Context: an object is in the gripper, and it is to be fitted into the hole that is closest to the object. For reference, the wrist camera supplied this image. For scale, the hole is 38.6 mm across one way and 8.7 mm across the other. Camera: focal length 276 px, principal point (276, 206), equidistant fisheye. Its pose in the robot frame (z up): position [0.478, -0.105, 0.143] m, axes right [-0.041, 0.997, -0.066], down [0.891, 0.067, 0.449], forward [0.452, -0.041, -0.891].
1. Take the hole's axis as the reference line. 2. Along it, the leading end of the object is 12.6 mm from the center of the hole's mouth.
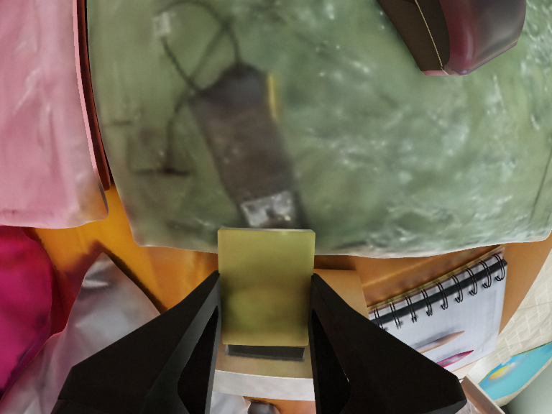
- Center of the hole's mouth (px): (264, 352)
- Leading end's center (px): (265, 342)
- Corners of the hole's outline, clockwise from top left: (227, 340), (304, 347), (304, 362), (223, 354)
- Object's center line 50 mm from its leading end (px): (266, 231)
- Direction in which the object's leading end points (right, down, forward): [-0.02, 1.00, 0.06]
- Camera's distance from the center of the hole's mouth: 13.9 cm
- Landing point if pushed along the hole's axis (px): (264, 356)

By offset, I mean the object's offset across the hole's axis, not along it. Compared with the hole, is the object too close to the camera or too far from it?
Too close

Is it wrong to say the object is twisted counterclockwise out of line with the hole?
No

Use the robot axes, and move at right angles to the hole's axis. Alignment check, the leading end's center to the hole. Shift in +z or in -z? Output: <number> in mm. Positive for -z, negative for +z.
2.8

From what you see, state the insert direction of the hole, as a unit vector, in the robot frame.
[1.00, 0.00, 0.00]

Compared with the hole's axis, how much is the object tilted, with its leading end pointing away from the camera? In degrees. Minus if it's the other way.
-23

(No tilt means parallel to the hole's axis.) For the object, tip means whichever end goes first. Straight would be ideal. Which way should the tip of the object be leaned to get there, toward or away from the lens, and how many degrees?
Away from the lens, 23°

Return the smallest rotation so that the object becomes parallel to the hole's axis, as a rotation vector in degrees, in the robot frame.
[0, 23, -2]

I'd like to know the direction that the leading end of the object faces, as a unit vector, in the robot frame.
[0.92, 0.04, 0.40]
